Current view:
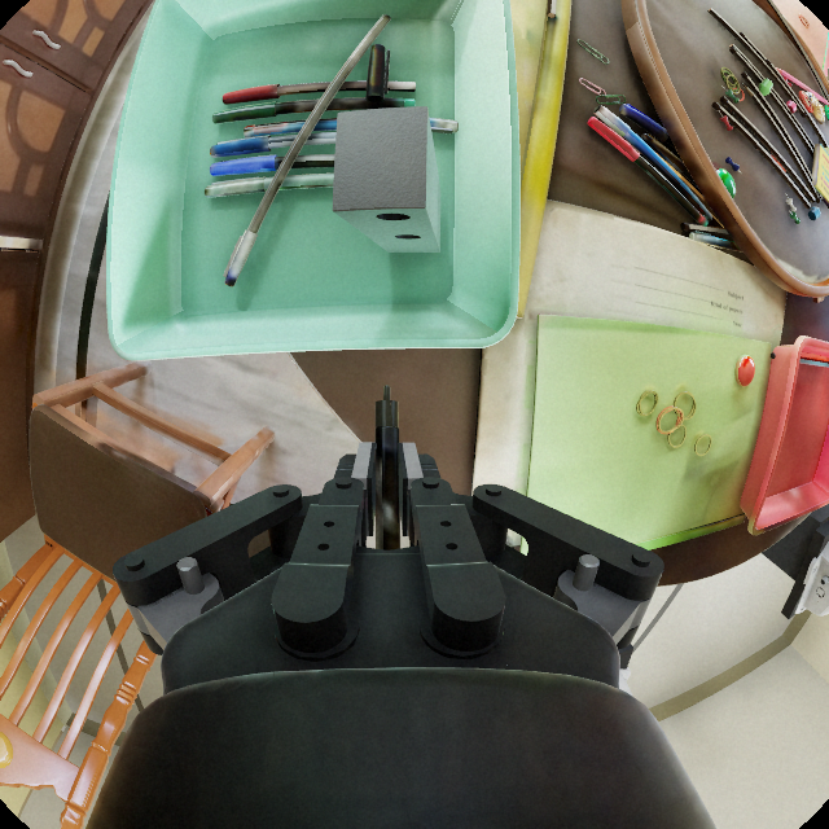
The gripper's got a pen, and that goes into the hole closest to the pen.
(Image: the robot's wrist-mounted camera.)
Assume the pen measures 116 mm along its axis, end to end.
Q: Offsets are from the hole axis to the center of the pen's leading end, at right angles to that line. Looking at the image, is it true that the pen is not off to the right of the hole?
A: Yes

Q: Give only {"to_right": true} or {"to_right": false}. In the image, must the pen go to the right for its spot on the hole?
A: {"to_right": true}

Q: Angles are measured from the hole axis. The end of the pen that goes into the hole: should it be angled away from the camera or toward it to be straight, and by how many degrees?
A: Toward the camera, 25°

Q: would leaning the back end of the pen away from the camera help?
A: yes
